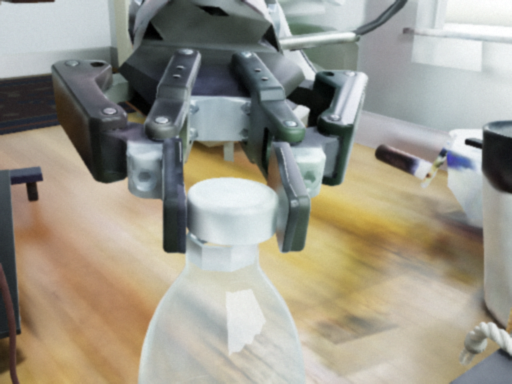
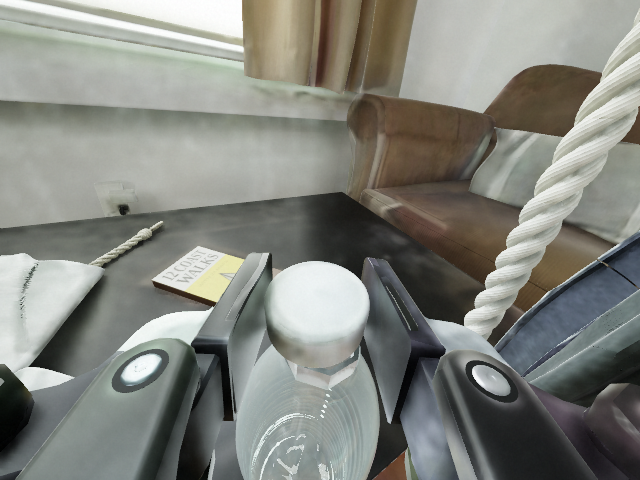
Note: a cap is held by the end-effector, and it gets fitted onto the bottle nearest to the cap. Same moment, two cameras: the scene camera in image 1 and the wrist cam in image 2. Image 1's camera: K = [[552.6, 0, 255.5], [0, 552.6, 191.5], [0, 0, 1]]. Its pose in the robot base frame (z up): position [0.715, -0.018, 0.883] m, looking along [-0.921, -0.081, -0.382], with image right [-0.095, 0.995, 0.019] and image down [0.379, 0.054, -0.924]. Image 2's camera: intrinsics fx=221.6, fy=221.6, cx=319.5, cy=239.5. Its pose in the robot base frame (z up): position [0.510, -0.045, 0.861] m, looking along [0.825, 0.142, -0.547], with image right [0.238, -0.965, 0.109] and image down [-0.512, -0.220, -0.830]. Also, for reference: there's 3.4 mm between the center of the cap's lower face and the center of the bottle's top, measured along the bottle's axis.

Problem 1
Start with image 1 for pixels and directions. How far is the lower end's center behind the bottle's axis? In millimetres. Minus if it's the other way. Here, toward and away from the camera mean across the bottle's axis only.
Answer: -2

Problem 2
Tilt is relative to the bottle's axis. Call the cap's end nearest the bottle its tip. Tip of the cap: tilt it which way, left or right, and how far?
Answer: 3° to the right

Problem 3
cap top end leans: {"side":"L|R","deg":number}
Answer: {"side":"R","deg":3}

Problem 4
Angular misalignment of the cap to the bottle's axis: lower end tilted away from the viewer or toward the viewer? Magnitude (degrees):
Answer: 1° toward

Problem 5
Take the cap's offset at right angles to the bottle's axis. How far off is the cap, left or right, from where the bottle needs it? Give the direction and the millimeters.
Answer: 3 mm right
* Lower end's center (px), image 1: [231, 225]
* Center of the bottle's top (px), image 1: [222, 232]
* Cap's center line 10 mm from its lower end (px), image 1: [233, 197]
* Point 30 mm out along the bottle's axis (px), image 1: [221, 146]
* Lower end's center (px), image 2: [315, 319]
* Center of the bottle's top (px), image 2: [323, 333]
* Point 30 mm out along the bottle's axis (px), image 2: [338, 257]
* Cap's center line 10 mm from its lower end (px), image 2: [317, 296]
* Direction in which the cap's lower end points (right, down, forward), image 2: [-0.05, 0.83, 0.56]
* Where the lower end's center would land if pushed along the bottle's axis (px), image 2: [314, 325]
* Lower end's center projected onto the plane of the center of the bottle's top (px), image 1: [231, 235]
